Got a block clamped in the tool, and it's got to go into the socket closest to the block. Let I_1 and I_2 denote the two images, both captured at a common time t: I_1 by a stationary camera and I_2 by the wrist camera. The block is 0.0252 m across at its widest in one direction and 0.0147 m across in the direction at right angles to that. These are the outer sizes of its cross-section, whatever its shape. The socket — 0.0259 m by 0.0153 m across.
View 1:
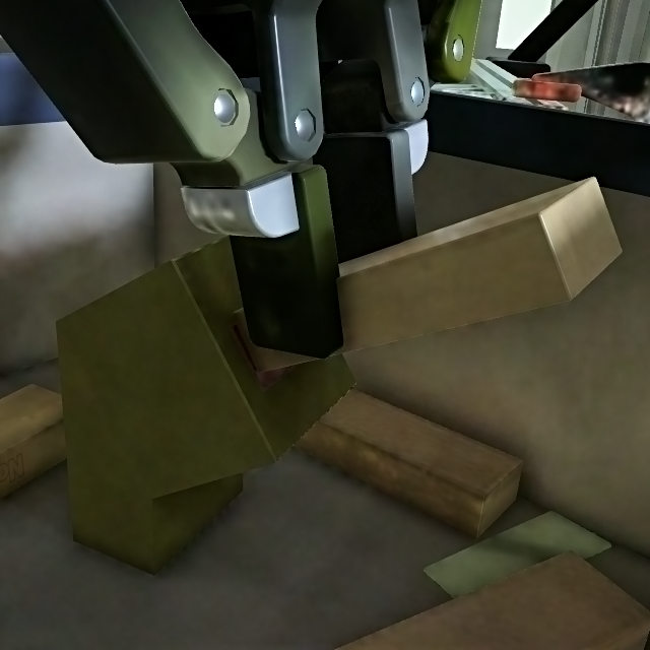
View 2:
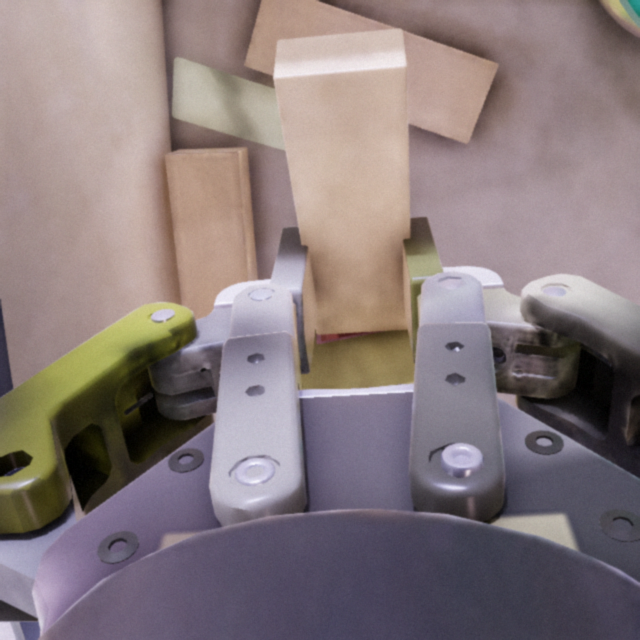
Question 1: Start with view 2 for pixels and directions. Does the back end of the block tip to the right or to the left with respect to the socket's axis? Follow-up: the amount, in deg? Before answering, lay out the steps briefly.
Leading end at (363,312)
50 mm back along its center line: (349,159)
If it were straight, that would be at (305,175)
The difference has a component of 46.4 px to the right
At about 4.59 px/mm, that's 46.4 / 4.59 = 10.1 mm
Its back end leans asin(10.1 / 50) = 12° that way, so its leading end points to the left
Answer: Right, 12 deg
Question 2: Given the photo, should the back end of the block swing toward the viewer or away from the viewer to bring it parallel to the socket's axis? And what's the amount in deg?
0 deg
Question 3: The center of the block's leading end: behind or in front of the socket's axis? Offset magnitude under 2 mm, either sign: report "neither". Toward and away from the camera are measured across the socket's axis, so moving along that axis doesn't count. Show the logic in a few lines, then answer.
View 2: leading end at (363,312), socket at (365,310)
View 1: leading end at (280,322), socket at (277,337)
Let g be the gap along the axis, d the offset away from view 2's camera, and s the offset to the right in view 2
s ≈ -0.7 mm
In view 2 it looks -0.3 mm out along the axis: 0.65 g + 0.76 d = -0.3
In view 1 it looks -2.8 mm across the axis (down is positive): 0.93 d + 0.38 s = -2.8
Solving: g = 2.7 mm, d = -2.7 mm
Answer: In front
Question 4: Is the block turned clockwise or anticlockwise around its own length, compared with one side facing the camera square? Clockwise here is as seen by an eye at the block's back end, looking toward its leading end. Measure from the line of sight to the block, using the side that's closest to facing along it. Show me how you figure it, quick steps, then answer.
Across its leading end, its midline runs from (316,315) to (410,309)
Square to the camera, that would run from (316,316) to (410,307)
So it's rolled about 2° clockwise
Answer: Clockwise
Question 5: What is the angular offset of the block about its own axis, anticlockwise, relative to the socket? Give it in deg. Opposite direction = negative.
-1
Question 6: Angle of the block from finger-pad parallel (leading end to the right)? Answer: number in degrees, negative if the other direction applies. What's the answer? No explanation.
1
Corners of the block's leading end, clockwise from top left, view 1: (230,313), (301,276), (325,331), (257,373)
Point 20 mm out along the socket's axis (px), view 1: (345,309)
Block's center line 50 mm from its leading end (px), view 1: (458,270)
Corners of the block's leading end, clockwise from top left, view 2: (317,295), (408,289), (412,330), (316,335)
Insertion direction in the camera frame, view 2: [0.30, 0.59, 0.75]
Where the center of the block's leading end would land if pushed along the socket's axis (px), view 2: (366,318)
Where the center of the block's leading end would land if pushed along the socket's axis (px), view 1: (271,326)
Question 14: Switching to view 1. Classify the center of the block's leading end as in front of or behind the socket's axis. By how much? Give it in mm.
In front, 0.4 mm
